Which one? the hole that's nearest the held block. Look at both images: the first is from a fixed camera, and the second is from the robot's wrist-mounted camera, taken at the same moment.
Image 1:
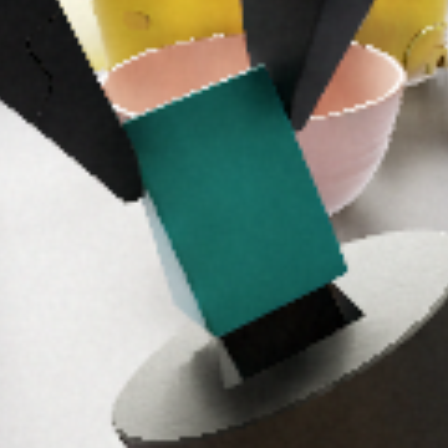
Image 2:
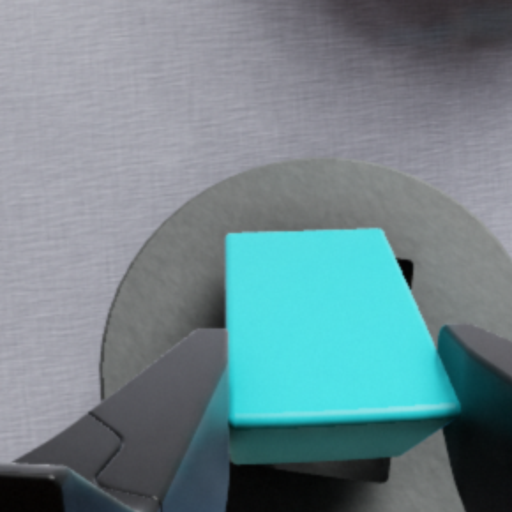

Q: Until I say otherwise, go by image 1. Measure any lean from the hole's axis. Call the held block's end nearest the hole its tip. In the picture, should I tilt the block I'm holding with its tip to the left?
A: No
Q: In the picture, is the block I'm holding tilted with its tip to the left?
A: Yes
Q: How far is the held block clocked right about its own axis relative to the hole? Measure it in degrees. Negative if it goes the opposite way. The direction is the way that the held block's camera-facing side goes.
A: +12
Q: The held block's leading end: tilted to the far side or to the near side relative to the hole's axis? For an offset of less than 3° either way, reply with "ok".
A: ok
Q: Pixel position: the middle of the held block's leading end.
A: (253, 292)
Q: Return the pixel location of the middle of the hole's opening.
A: (279, 322)
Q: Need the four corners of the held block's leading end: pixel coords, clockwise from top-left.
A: (174, 307), (281, 256), (351, 272), (214, 341)
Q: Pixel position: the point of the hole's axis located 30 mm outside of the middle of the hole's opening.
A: (212, 195)
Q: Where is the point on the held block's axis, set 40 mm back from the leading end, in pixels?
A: (175, 113)
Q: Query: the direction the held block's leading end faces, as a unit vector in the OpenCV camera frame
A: [0.40, 0.90, 0.17]
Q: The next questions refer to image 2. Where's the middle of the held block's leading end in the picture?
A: (311, 343)
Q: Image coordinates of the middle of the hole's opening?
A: (322, 358)
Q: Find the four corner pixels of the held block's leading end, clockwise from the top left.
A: (224, 236), (382, 231), (403, 457), (230, 465)
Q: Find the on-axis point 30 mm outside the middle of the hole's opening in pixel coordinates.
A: (323, 310)
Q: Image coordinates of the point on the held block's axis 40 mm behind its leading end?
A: (334, 260)
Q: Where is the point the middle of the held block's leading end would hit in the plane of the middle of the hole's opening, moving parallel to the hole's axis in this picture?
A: (311, 355)
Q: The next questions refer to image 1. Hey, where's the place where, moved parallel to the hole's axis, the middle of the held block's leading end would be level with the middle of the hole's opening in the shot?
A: (271, 326)
